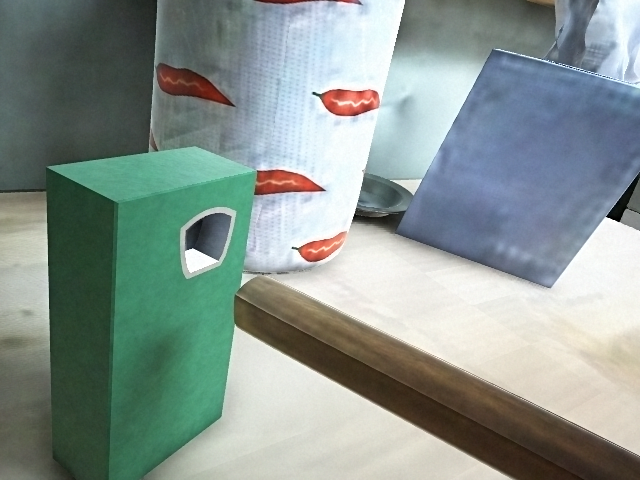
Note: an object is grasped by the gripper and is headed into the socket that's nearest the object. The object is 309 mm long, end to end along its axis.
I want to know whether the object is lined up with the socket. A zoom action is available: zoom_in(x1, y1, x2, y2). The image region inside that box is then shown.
zoom_in(100, 90, 440, 430)
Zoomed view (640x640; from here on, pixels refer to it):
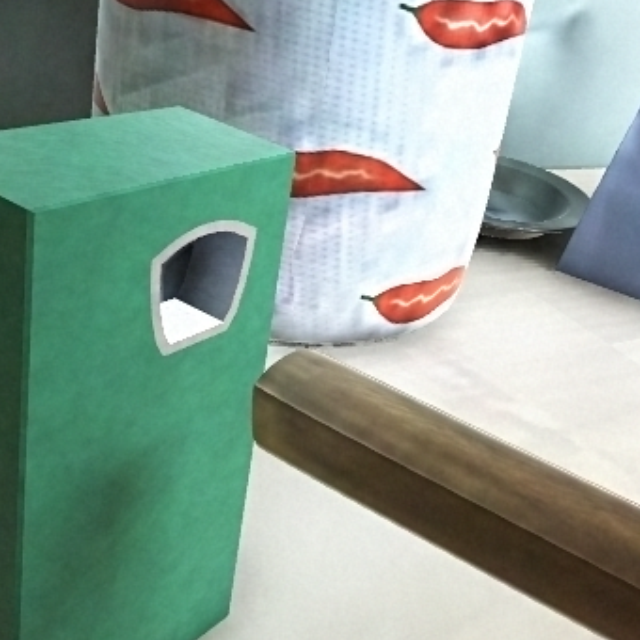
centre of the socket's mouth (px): (202, 284)
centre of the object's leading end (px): (279, 392)
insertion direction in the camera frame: [-0.83, -0.36, 0.43]
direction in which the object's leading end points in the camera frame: [-0.83, -0.36, 0.42]
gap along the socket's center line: 20.0 mm
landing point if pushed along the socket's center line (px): (176, 337)
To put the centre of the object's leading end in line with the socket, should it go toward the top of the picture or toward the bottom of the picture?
up
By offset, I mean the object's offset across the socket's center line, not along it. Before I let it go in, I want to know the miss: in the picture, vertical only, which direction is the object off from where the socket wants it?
Down
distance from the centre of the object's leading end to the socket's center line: 8.7 mm
